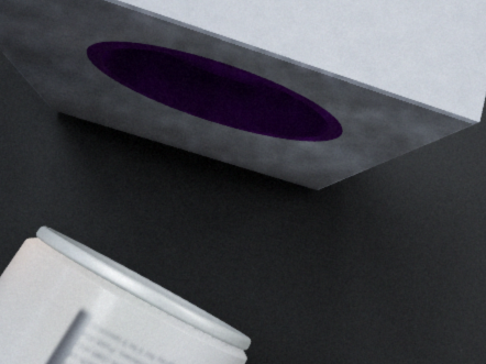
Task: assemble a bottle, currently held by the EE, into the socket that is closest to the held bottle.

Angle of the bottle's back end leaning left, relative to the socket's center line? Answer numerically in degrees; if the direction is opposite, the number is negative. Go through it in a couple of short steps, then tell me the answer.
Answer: Leading end at (149, 283)
10 mm back along its center line: (126, 321)
If it were straight, that would be at (135, 324)
The difference has a component of 9.8 px left
At about 4.24 px/mm, that's 9.8 / 4.24 = 2.3 mm
Its back end leans asin(2.3 / 10) = 13° that way, so its leading end points right
So: 13

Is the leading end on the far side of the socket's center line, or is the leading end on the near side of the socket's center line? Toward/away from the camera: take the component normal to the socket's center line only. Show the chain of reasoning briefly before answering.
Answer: Leading end at (149, 283), socket at (217, 98)
Gap along the axis ≈ 51.0 mm
Pushed straight in, it lands at (213, 91)
Its miss has a component of 5.3 px to the near side
Scale that way ≈ 0.83 px/mm
Offset = 5.3 / 0.83 = 6.4 mm
So: near side

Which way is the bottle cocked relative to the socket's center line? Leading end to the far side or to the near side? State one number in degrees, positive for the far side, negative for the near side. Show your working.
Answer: If it were straight, the bottle would be seen about 93° from end-on
It's seen about 91° from end-on
Its back end leans 93 - 91 = 2° to the near side, so its leading end points to the far side
So: 2

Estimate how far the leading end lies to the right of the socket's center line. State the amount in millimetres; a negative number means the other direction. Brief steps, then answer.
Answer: Leading end at (149, 283), socket at (217, 98)
Gap along the axis ≈ 51.0 mm
Pushed straight in, it lands at (213, 91)
Its miss has a component of 5.6 px left
Scale that way ≈ 3.77 px/mm
Offset = 5.6 / 3.77 = 1.5 mm
So: -1.5
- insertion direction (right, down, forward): [0.26, -0.93, 0.26]
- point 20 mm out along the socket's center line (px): (194, 167)
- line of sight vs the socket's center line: 77 degrees
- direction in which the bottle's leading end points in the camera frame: [0.46, -0.83, 0.32]
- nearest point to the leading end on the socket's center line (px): (155, 283)
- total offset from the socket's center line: 6.5 mm
